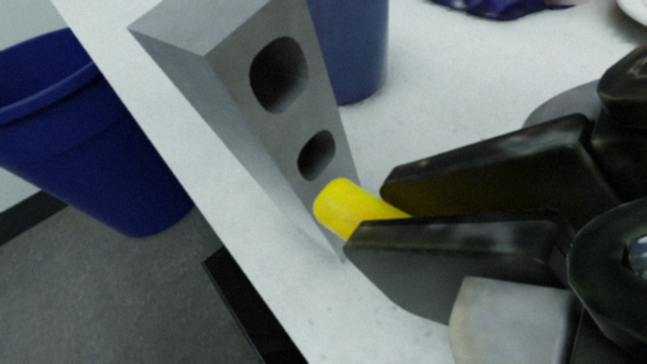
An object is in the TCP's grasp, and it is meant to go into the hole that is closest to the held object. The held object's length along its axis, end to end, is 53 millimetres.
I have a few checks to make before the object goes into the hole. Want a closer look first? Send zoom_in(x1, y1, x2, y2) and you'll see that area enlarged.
zoom_in(190, 60, 400, 270)
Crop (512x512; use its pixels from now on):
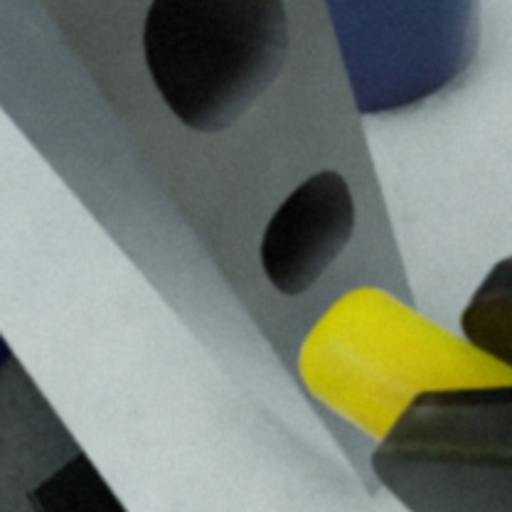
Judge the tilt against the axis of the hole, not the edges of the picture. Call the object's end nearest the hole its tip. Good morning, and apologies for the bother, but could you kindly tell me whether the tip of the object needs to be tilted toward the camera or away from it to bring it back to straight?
Away
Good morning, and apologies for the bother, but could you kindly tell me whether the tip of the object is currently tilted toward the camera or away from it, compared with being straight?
Toward
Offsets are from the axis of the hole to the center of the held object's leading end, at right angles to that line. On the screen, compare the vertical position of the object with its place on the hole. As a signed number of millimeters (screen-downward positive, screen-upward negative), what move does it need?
-8 mm
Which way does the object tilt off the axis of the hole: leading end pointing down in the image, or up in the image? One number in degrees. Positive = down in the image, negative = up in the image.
-2.5
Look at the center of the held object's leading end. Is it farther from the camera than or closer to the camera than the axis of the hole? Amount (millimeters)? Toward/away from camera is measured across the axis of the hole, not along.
5 mm closer
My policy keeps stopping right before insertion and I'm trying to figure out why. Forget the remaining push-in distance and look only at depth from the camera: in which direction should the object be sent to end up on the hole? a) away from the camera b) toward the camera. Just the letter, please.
a
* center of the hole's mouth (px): [310, 235]
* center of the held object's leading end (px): [327, 330]
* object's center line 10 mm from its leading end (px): [408, 382]
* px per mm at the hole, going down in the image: 8.6
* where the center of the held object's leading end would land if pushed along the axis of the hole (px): [255, 287]
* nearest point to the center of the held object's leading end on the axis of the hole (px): [383, 272]
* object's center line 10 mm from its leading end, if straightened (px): [405, 376]
